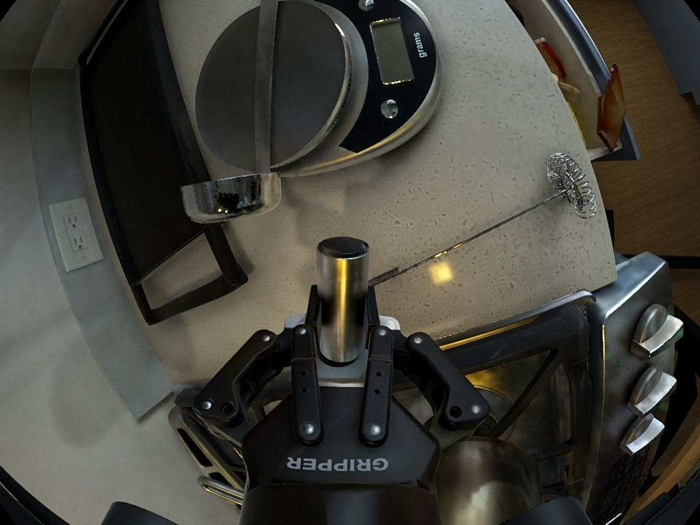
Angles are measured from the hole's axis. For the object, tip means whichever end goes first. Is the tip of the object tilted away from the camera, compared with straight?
No

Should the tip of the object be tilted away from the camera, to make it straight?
Yes

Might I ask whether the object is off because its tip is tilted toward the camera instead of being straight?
Yes

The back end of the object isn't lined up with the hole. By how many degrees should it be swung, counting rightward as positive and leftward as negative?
-4°

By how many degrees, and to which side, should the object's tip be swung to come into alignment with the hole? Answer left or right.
4 degrees, right

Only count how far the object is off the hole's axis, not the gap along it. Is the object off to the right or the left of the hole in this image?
The right

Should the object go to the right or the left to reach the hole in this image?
The left

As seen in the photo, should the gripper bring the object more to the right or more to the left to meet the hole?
It should bring it more to the left.
